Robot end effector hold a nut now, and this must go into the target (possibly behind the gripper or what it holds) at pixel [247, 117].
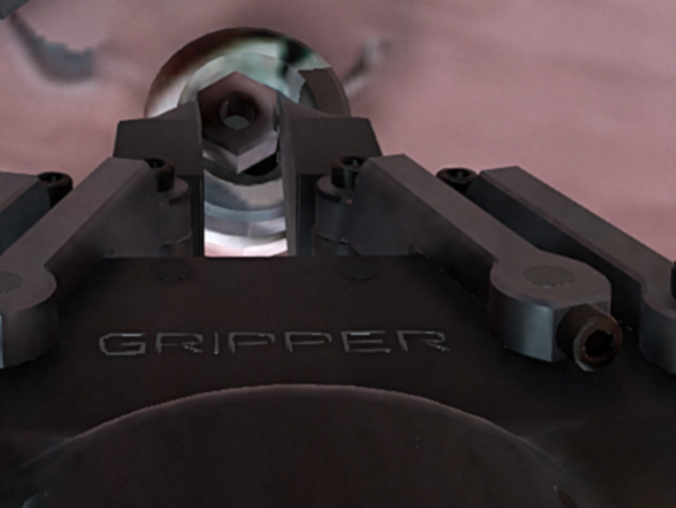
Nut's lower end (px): (235, 132)
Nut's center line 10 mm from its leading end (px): (237, 111)
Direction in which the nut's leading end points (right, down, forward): [0.01, 0.51, 0.86]
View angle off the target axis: 22°
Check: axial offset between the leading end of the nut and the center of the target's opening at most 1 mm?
Yes
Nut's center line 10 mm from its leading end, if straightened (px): (236, 111)
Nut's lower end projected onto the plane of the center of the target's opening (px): (235, 133)
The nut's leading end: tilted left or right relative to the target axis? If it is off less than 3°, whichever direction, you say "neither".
neither
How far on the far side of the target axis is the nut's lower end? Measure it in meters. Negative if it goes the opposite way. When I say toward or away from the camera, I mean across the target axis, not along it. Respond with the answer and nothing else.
-0.0031
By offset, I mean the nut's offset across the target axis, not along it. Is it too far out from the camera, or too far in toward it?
Too far in toward the camera, 3.1 mm.
